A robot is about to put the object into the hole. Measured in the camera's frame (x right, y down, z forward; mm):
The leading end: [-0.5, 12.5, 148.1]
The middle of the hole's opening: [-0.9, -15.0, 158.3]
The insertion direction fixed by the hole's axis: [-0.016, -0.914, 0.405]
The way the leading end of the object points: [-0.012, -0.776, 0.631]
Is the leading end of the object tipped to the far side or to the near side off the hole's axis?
far side
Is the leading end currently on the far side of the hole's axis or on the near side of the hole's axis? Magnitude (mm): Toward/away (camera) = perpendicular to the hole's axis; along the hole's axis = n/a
1.8 mm to the far side
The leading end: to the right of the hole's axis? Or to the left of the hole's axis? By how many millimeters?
0.1 mm left
